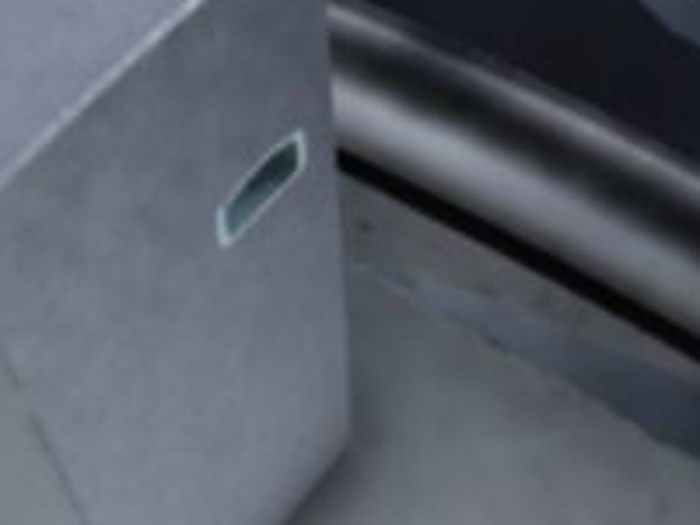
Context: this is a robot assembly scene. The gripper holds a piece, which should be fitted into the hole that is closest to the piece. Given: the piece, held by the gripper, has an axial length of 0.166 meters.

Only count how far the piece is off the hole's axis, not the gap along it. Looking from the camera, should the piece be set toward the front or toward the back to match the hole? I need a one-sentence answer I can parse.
It should be set toward the back.
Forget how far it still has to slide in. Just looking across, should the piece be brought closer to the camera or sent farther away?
farther away
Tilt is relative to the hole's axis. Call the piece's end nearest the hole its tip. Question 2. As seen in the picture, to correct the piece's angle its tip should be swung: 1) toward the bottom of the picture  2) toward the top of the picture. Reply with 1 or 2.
2
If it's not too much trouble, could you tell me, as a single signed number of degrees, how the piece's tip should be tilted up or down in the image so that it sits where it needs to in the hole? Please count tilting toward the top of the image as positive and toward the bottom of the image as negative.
+6°
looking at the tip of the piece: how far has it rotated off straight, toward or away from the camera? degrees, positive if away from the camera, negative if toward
+5°
